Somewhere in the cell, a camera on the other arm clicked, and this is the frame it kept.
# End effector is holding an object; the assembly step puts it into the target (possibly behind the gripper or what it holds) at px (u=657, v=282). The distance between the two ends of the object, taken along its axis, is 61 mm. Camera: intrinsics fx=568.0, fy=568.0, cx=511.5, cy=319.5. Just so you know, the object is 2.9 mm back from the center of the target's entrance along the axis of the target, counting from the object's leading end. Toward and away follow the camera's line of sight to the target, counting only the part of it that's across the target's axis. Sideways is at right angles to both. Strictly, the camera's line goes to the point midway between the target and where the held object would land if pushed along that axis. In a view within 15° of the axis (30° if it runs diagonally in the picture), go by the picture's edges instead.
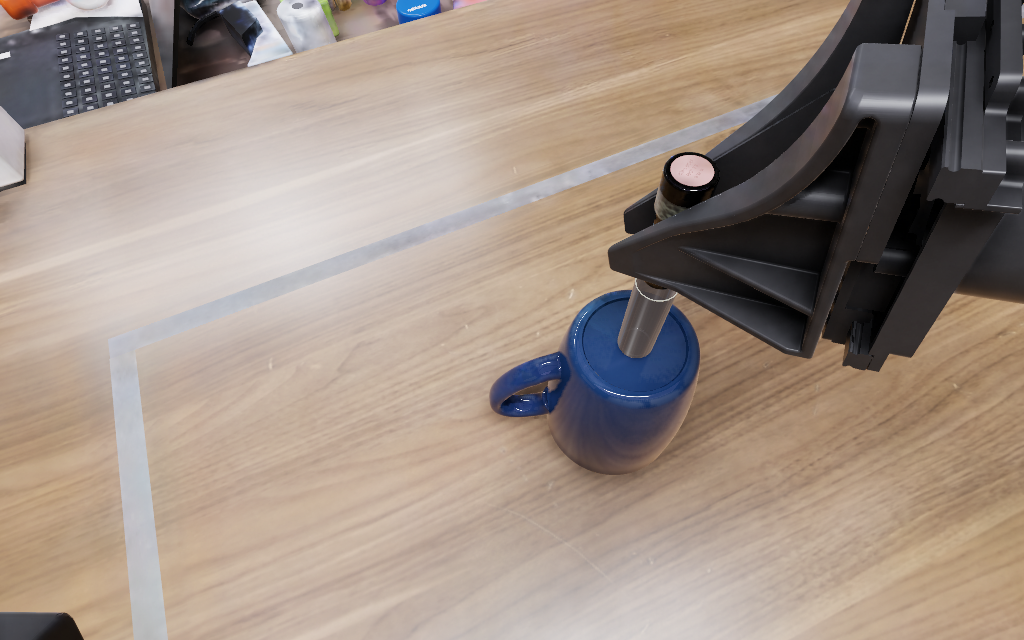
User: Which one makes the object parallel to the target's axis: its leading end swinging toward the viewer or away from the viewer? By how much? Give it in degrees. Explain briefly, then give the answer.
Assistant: If it were straight, the object would be seen about 36° from end-on
It's seen about 36° from end-on
Its upper end leans 36 - 36 = 0°
=> 0°

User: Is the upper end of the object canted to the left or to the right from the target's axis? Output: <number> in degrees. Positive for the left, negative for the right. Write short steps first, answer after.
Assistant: Leading end at (660, 274)
50 mm back along its center line: (685, 192)
If it were straight, that would be at (689, 194)
The difference has a component of 4.7 px to the left
At about 2.94 px/mm, that's 4.7 / 2.94 = 1.6 mm
Its upper end leans asin(1.6 / 50) = 2° that way, so its leading end points to the right
=> 2

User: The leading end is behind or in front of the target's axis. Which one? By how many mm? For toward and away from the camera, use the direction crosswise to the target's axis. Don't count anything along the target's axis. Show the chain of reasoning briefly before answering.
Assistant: Leading end at (660, 274), target at (657, 282)
Gap along the axis ≈ 2.9 mm
Pushed straight in, it lands at (658, 278)
Its miss has a component of 4.2 px away from the viewer
Scale that way ≈ 1.92 px/mm
Offset = 4.2 / 1.92 = 2.2 mm
=> 2.2 mm behind
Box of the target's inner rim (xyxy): [636, 265, 678, 300]
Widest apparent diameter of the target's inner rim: 43 px
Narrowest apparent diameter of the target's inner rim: 34 px
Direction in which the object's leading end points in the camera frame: [0.05, 0.50, 0.86]
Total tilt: 2°
